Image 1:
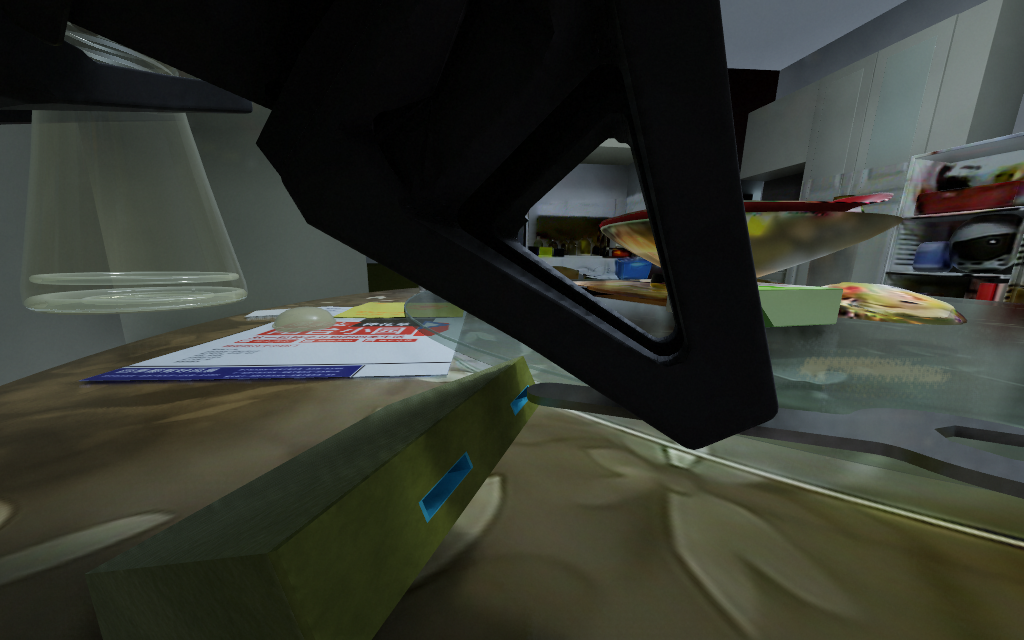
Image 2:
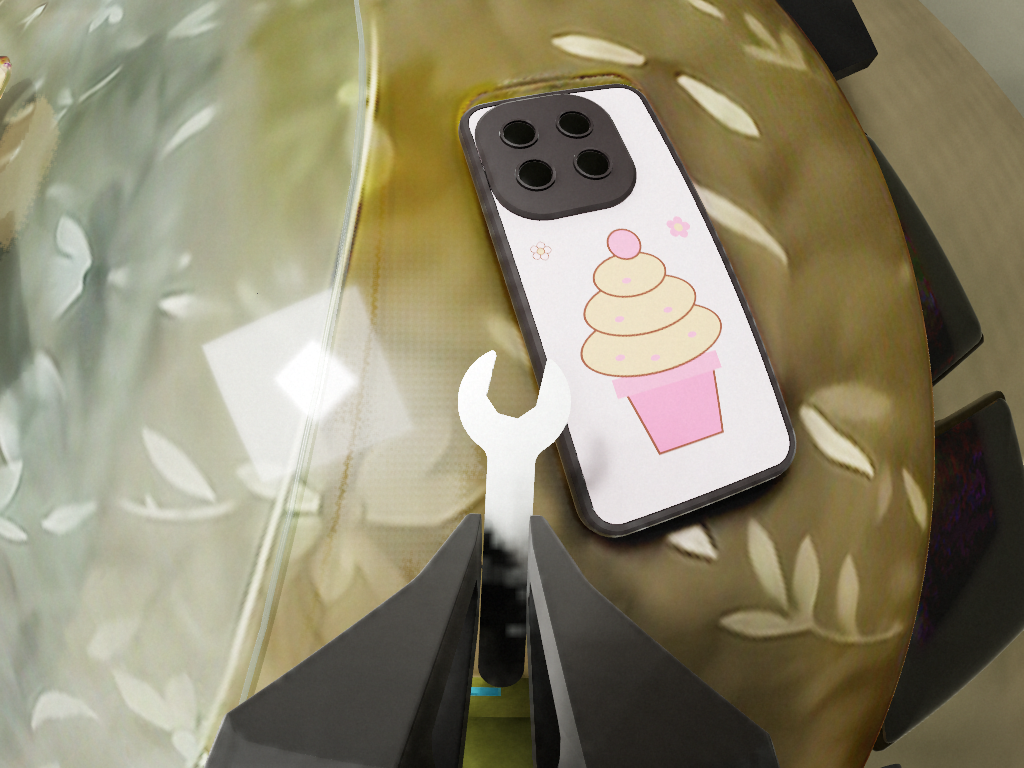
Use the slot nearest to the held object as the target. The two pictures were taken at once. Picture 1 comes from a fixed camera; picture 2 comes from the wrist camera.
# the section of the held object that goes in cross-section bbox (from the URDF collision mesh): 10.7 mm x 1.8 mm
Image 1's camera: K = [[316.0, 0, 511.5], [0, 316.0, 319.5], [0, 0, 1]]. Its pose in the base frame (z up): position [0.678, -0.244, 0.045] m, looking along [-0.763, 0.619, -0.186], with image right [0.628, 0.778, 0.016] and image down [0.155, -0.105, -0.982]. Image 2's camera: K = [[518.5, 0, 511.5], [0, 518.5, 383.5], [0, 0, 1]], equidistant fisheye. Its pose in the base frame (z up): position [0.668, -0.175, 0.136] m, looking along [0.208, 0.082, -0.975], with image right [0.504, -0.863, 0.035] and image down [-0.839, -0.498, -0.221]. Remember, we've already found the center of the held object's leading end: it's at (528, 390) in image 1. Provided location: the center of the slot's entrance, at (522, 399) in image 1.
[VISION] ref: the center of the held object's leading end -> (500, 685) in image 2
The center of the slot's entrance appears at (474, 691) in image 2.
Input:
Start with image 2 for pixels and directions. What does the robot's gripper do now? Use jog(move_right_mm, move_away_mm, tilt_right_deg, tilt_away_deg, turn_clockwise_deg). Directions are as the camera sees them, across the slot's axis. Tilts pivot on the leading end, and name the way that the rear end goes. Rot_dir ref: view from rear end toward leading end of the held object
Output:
jog(-6.2, 3.2, -2, -23, -4)
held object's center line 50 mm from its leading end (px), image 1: (820, 427)
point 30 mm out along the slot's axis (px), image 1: (644, 362)
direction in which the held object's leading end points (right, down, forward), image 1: [-0.92, -0.03, 0.40]
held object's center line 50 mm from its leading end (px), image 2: (509, 477)
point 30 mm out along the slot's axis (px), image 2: (472, 598)
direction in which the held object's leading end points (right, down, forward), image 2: [-0.04, 0.99, -0.16]
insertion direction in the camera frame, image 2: [-0.03, 0.97, 0.23]
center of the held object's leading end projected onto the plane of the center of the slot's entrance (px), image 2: (500, 700)
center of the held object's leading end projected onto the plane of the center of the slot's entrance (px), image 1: (507, 397)
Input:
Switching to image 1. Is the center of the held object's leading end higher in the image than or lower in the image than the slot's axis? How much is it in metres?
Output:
higher, 0.0014 m
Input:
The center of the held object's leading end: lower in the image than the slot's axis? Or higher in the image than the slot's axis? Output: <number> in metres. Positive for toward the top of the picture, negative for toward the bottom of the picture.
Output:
0.0014
